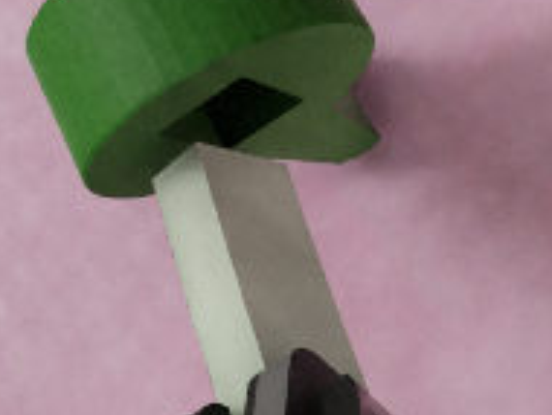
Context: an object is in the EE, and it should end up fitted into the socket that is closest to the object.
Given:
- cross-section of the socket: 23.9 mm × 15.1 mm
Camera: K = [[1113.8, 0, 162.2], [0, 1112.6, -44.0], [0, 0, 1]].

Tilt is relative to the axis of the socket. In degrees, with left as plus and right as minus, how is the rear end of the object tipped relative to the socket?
+6.1°

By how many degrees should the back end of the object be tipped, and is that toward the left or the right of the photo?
6.1°, toward the right.

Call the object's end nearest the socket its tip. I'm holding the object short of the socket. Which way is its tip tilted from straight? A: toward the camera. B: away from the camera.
B

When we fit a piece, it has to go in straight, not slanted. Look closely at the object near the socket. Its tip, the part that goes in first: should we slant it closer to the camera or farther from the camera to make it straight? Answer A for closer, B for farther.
A

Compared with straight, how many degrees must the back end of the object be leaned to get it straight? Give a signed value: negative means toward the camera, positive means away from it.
+12.4°

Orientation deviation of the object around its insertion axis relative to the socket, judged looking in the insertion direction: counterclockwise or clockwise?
counterclockwise

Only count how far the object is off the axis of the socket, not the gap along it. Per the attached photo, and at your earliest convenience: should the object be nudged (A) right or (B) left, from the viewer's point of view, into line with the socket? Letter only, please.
A

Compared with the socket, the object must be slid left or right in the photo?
Right

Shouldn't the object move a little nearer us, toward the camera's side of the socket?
Yes
